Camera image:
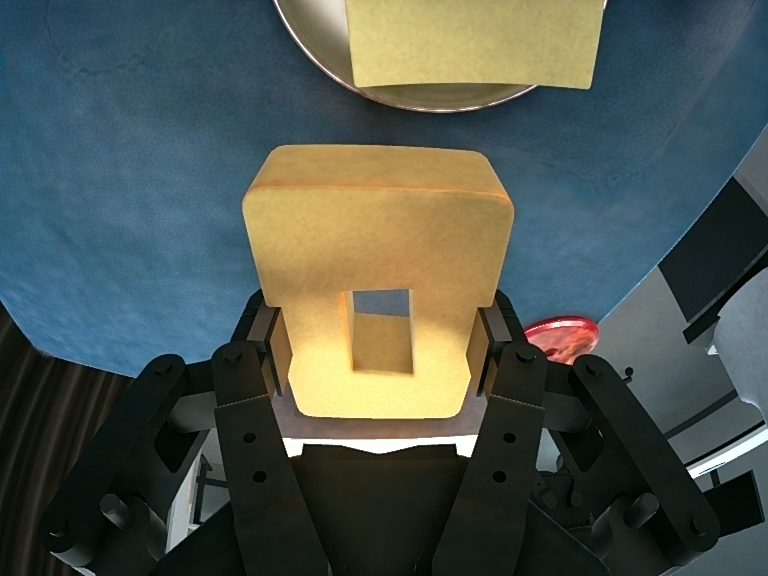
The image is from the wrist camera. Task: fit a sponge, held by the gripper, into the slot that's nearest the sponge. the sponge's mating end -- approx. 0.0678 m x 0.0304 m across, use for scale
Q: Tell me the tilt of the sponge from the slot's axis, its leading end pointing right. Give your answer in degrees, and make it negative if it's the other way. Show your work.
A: Leading end at [377, 390]
50 mm back along its center line: [382, 309]
If it were straight, that would be at [370, 325]
The difference has a component of 14.1 px right
At about 2.98 px/mm, that's 14.1 / 2.98 = 4.7 mm
Its tail end leans asin(4.7 / 50) = 5° that way, so its leading end points left
Answer: -5
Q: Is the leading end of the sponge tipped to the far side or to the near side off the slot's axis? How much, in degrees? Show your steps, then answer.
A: Leading end at [377, 390]
50 mm back along its center line: [382, 309]
If it were straight, that would be at [370, 325]
The difference has a component of 15.4 px to the far side
At about 2.41 px/mm, that's 15.4 / 2.41 = 6.4 mm
Its tail end leans asin(6.4 / 50) = 7° that way, so its leading end points to the near side
Answer: near side, 7 degrees
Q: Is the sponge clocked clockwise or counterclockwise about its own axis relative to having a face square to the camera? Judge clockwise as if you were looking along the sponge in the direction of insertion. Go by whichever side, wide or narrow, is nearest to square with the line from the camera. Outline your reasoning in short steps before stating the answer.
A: Across its leading end, its midline runs from [307, 387] to [447, 390]
Square to the camera, that would run from [308, 385] to [447, 392]
So it's rolled about 2° counterclockwise
Answer: counterclockwise
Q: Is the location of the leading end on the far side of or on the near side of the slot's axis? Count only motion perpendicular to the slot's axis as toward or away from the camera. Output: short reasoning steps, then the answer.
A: Leading end at [377, 390], slot at [372, 384]
Gap along the axis ≈ 4.6 mm
Pushed straight in, it lands at [378, 394]
Its miss has a component of 10.8 px to the near side
Scale that way ≈ 1.98 px/mm
Offset = 10.8 / 1.98 = 5.5 mm
Answer: near side
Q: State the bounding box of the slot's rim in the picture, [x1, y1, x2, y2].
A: [293, 350, 453, 417]
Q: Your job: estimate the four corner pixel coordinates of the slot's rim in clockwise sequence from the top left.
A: [300, 353], [447, 350], [453, 414], [293, 417]
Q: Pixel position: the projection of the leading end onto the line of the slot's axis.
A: [372, 379]
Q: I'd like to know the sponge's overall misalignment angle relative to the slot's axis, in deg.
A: 9 degrees
